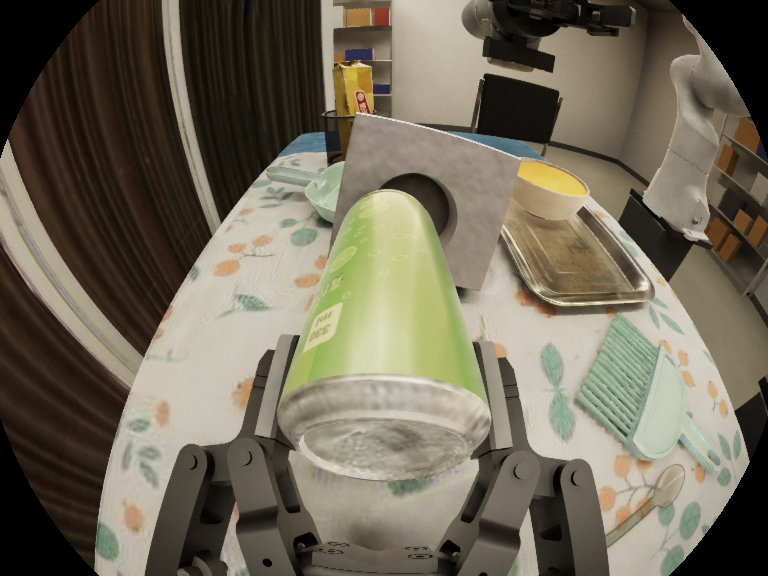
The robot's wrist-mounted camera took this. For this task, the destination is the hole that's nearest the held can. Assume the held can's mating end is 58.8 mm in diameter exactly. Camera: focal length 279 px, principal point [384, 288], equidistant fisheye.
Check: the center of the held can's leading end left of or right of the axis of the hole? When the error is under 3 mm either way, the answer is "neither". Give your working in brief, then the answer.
Leading end at [388, 230], hole at [413, 217]
Gap along the axis ≈ 6.1 mm
Pushed straight in, it lands at [388, 228]
Its miss has a component of 25.7 px left
Scale that way ≈ 1.49 px/mm
Offset = 25.7 / 1.49 = 17.2 mm
Answer: Left
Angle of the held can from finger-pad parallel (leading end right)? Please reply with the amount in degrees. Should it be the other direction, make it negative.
-1
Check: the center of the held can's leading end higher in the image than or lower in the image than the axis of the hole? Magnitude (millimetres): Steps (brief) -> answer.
Leading end at [388, 230], hole at [413, 217]
Gap along the axis ≈ 6.1 mm
Pushed straight in, it lands at [388, 228]
Its miss has a component of 10.9 px down in the image
Scale that way ≈ 1.45 px/mm
Offset = 10.9 / 1.45 = 7.5 mm
Answer: 7.5 mm lower
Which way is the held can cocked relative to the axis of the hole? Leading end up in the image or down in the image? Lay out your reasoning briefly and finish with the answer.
Leading end at [388, 230]
50 mm back along its center line: [386, 268]
If it were straight, that would be at [388, 251]
The difference has a component of 17.5 px down in the image
At about 1.93 px/mm, that's 17.5 / 1.93 = 9.1 mm
Its rear end leans asin(9.1 / 50) = 10° that way, so its leading end points up in the image
Answer: Up
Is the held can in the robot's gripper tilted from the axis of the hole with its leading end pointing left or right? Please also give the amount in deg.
1 degree right
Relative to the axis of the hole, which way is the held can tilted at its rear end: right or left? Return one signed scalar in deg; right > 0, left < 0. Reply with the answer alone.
-1
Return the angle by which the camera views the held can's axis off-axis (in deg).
23
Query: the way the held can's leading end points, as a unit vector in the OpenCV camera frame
[0.03, -0.57, 0.82]
